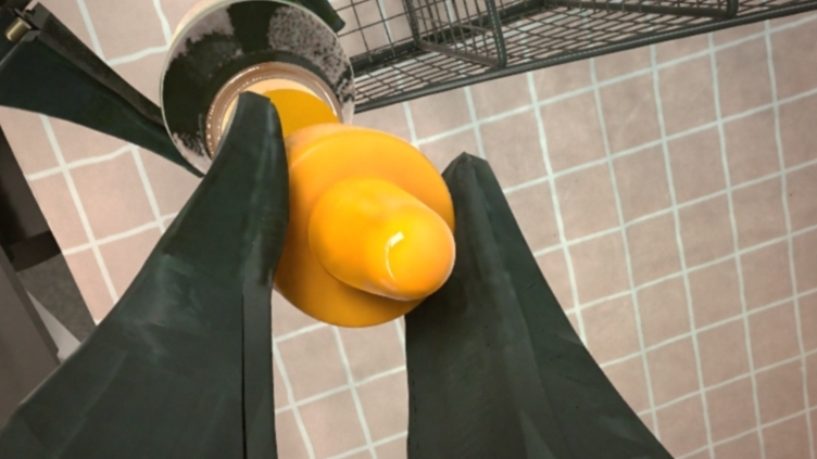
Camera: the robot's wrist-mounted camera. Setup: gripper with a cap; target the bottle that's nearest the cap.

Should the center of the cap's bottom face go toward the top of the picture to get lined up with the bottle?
yes

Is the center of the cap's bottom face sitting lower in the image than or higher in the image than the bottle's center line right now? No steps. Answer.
lower

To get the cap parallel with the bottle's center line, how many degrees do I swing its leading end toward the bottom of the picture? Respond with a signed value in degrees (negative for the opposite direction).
-10

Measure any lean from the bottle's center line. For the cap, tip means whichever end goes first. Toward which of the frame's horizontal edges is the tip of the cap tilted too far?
Toward the bottom edge

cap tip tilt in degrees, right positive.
-3

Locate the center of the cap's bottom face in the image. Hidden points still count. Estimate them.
(332, 216)

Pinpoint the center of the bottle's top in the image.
(285, 149)

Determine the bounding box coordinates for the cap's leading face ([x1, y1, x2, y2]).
[239, 123, 421, 307]

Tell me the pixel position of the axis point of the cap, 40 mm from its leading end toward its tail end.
(402, 251)

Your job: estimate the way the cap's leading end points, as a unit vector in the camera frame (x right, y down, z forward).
[-0.23, -0.08, 0.97]

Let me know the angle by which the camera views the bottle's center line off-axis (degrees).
14°

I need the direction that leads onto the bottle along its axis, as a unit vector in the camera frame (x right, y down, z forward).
[-0.18, -0.26, 0.95]

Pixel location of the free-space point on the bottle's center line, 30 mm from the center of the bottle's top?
(304, 186)

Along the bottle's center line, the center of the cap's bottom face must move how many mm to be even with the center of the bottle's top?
Hard to tell when looking along the axis: about 20 to 38 mm. A look from the side would help.

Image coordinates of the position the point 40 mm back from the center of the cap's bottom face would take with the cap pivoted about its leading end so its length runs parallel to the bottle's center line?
(385, 309)

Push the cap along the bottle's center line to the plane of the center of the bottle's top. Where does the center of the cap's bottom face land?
(306, 169)

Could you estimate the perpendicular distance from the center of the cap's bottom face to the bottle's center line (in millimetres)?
6.2 mm
